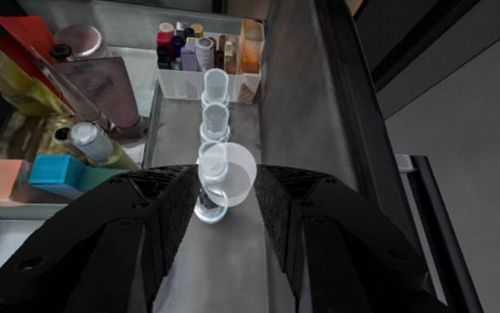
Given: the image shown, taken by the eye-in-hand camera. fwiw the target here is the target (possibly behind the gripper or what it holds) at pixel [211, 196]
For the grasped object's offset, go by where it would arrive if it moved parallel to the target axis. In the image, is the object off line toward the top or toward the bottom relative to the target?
Toward the bottom

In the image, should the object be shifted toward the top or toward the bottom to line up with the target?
Toward the top

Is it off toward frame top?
No

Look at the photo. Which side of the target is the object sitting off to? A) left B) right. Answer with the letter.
B

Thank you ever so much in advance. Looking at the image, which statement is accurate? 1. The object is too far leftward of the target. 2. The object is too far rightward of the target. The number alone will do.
2

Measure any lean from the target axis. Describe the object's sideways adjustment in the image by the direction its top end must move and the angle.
Right, 5°
